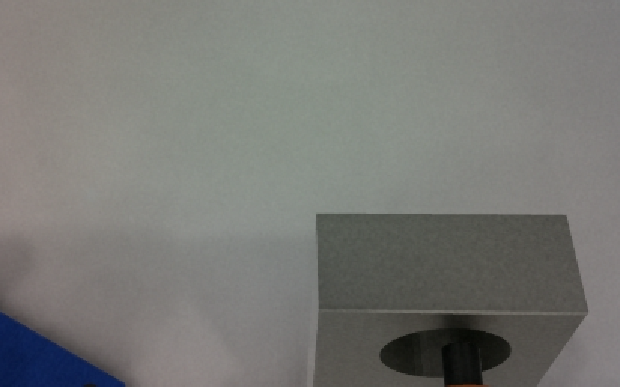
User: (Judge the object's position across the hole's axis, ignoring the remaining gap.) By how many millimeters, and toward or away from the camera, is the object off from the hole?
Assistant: 7.7 mm toward the camera.
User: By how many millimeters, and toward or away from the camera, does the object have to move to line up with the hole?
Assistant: 7.7 mm away from the camera.
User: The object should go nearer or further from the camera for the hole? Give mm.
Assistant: Further, 7.7 mm.
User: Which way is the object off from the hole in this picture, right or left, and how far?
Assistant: Right, 3.9 mm
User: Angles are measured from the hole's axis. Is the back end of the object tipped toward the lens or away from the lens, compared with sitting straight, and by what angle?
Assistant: Away from the lens, 2°
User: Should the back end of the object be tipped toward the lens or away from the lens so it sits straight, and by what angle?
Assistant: Toward the lens, 2°
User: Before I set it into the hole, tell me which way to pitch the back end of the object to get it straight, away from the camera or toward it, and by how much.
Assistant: Toward the camera by 2°
